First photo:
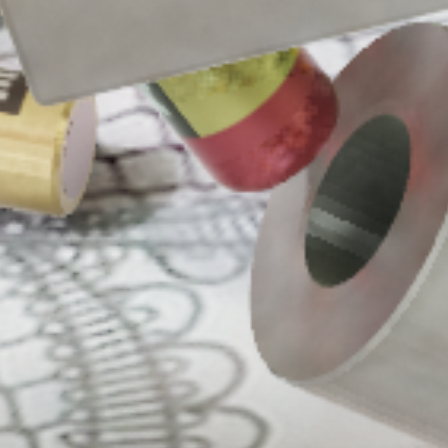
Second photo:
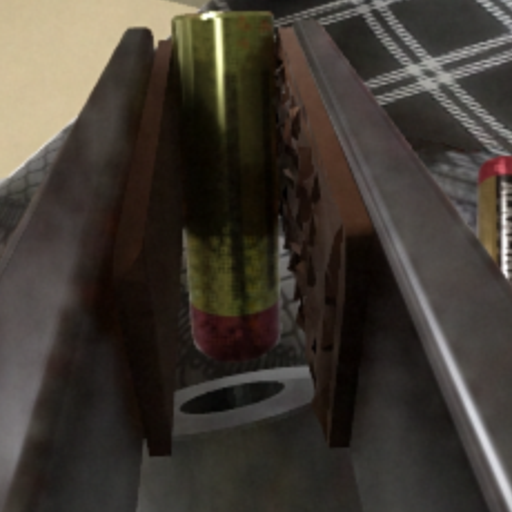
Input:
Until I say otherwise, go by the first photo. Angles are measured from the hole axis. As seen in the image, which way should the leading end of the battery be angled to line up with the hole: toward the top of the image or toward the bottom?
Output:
top
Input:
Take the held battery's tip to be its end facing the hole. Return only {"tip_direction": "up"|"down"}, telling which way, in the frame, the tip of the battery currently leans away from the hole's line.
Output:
{"tip_direction": "down"}
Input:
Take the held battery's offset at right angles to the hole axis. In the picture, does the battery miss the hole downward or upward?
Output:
It misses upward in the picture.
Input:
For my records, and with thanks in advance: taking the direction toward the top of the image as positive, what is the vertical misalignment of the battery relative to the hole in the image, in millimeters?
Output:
+1.2 mm
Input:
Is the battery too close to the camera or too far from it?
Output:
Too far
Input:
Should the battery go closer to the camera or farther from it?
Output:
Closer
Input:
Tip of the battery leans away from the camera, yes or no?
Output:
Yes
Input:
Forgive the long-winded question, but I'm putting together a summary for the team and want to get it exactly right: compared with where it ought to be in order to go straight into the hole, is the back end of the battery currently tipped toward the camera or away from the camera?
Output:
Toward
